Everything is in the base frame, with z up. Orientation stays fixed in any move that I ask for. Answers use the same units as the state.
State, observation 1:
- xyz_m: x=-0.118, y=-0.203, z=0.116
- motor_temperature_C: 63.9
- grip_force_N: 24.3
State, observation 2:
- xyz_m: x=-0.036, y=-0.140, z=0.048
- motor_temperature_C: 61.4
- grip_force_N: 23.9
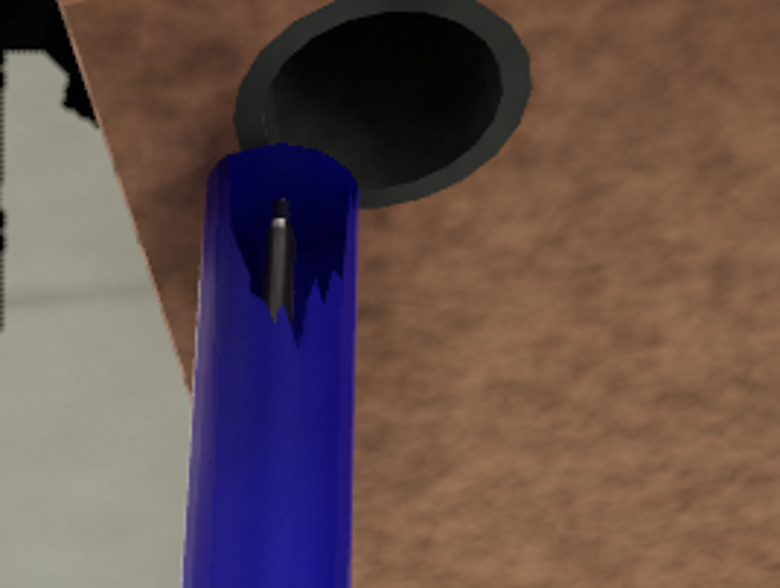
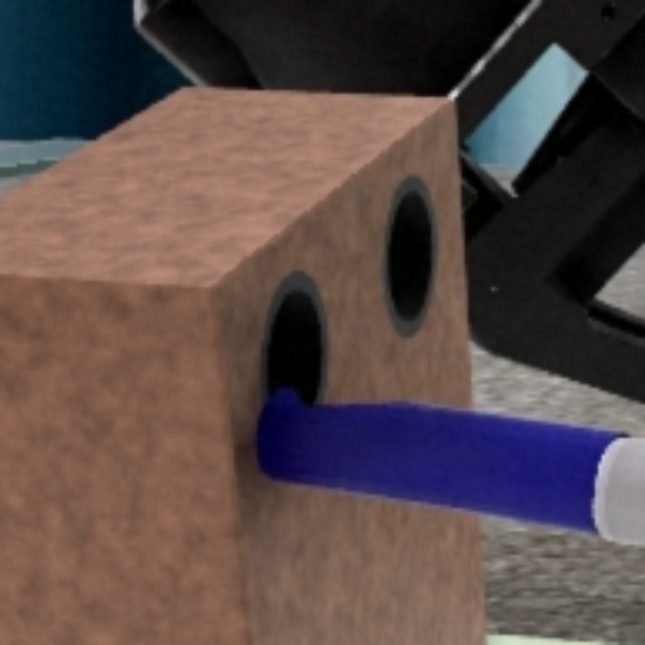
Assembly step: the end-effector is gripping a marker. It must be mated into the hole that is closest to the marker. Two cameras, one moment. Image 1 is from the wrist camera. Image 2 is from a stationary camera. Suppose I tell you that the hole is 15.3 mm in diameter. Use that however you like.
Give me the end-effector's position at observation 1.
x=-0.118, y=-0.203, z=0.116
